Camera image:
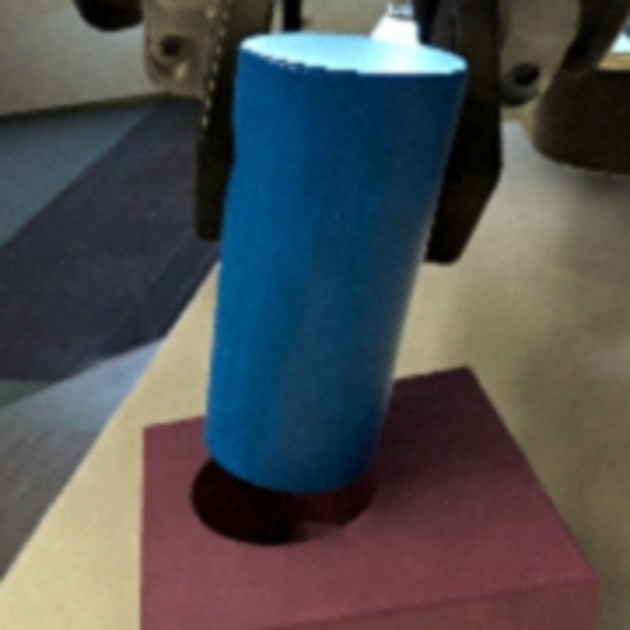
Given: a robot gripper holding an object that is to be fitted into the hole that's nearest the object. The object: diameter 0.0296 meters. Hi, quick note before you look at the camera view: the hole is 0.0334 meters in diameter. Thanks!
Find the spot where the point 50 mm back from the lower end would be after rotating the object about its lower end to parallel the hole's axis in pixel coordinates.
(243, 149)
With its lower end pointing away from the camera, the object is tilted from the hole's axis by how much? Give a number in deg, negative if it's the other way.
-1
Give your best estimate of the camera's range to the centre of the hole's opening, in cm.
14.7 cm
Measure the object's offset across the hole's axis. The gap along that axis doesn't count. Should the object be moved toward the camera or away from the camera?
toward the camera
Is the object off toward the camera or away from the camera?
away from the camera
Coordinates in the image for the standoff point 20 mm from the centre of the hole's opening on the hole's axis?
(267, 385)
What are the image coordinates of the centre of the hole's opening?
(283, 481)
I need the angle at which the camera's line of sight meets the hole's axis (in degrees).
52°
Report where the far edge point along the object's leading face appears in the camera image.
(280, 400)
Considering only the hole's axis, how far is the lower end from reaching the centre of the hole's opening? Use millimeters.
6.2 mm
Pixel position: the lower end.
(288, 443)
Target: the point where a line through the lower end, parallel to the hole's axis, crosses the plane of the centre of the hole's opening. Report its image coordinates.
(292, 471)
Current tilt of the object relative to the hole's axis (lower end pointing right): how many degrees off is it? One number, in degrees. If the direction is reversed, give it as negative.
-15
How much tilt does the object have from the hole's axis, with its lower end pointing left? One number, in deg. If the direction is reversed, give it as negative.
15
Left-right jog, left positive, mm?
1.9 mm
